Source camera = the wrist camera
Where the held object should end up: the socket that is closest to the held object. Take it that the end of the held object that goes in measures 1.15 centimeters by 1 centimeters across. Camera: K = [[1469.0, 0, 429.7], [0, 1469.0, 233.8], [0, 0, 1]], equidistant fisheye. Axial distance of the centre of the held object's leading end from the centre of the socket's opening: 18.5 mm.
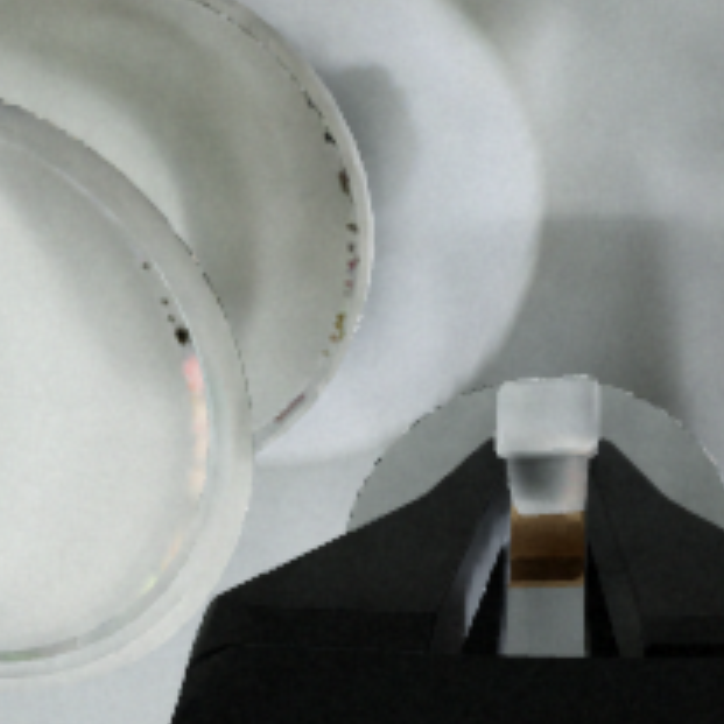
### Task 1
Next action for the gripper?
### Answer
Tilt the held object's back end 9 deg away from the camera, pivoting on its leading end. Move the held object 0.0024 m left. Then slide it straight in.
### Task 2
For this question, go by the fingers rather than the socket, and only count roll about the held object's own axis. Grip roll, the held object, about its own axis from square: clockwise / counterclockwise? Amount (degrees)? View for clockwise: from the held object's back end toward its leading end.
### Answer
1 deg counterclockwise
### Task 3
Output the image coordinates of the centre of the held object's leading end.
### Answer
(550, 484)
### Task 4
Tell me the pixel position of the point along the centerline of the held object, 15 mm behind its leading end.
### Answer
(546, 446)
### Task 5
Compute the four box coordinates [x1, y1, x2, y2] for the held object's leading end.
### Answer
[516, 449, 584, 518]
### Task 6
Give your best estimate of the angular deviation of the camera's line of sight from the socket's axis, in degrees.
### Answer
25
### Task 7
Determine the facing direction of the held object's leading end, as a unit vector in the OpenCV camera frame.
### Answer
[0.11, 0.47, 0.88]
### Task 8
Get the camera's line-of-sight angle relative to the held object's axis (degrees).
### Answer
18
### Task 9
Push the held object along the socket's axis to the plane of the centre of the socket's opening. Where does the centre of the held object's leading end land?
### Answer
(556, 541)
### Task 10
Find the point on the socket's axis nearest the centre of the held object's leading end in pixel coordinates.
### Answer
(533, 488)
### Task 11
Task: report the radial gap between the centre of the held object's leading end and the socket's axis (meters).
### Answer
0.0024
